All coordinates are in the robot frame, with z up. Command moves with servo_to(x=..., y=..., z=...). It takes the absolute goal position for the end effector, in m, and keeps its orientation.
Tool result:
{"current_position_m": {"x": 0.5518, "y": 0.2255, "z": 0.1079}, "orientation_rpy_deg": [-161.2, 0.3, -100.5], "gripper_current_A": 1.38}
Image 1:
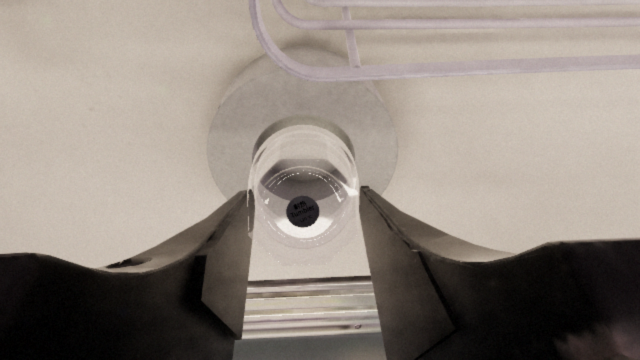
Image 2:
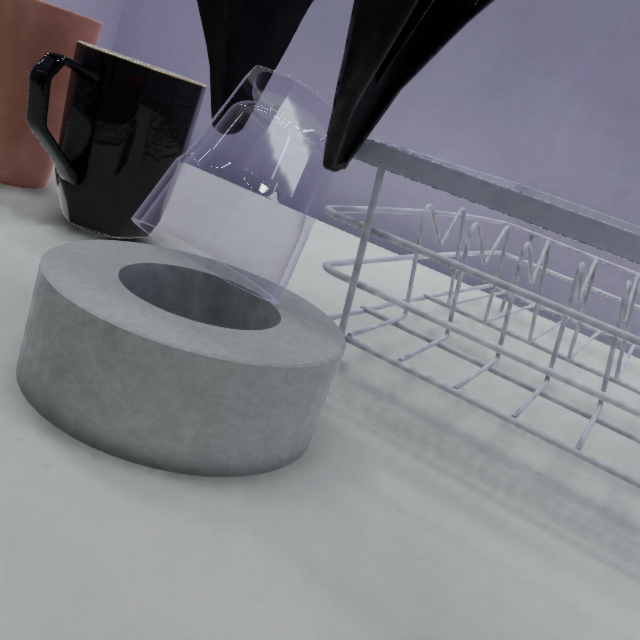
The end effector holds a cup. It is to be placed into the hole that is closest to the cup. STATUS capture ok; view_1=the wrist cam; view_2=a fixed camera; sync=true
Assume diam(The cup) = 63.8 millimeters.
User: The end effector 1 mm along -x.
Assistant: servo_to(x=0.5508, y=0.2255, z=0.1079)
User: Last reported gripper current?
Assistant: 1.38 A
